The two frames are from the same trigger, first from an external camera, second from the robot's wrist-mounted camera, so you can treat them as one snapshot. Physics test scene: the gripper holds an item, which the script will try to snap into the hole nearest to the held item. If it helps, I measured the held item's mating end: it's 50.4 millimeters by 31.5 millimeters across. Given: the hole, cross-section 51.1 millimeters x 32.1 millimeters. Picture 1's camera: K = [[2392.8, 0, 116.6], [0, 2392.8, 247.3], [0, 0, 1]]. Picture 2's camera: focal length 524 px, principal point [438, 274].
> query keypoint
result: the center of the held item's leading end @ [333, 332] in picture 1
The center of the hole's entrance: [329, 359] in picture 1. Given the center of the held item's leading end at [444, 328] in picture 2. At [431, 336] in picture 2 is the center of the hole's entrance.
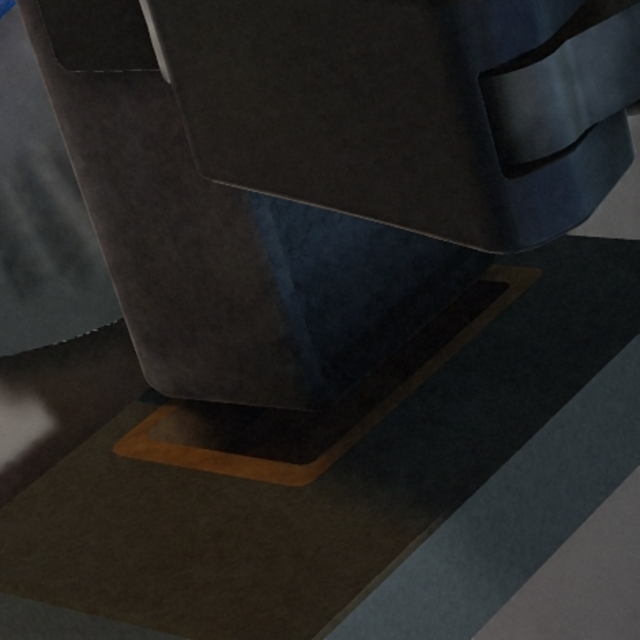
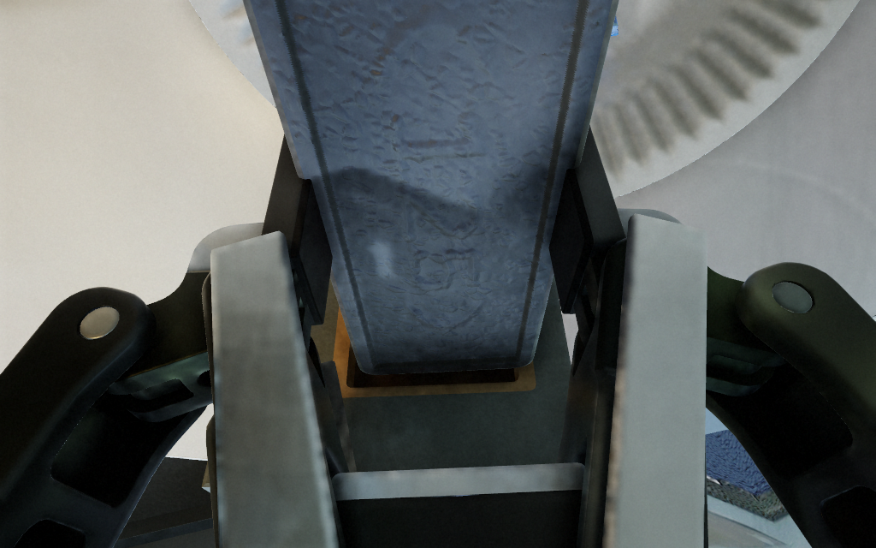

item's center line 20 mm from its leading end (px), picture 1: [295, 211]
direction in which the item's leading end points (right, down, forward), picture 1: [0.30, 0.89, 0.35]
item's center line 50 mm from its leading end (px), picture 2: [440, 216]
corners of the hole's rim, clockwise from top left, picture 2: [354, 297], [508, 290], [519, 381], [345, 388]
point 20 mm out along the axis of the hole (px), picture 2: [427, 301]
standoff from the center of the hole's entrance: 2.1 mm
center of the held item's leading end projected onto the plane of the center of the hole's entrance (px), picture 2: [444, 331]
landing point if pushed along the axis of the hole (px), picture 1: [336, 345]
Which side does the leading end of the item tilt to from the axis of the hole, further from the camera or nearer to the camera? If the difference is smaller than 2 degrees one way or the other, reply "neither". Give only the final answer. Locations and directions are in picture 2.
neither
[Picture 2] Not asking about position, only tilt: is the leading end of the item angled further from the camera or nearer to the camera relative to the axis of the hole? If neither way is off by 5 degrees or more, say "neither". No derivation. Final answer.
neither
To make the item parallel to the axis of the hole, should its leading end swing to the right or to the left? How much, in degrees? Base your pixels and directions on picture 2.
right, 1 degree
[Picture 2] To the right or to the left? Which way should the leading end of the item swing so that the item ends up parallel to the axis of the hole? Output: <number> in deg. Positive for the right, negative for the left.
+1
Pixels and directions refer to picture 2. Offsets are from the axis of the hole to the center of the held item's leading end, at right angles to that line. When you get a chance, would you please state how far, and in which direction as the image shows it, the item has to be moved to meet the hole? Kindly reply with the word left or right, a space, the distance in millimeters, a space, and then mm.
left 4.1 mm
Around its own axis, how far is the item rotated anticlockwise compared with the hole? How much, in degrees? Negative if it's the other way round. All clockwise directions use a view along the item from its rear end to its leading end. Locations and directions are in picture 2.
+1
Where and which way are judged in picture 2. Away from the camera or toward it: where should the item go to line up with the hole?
Toward it
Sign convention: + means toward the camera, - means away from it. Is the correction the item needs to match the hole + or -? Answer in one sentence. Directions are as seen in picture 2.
The correction is +.
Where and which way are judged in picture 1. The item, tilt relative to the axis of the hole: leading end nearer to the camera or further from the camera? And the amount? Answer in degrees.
nearer, 2 degrees
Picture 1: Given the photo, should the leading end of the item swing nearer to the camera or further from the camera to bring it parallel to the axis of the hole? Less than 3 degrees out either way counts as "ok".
ok
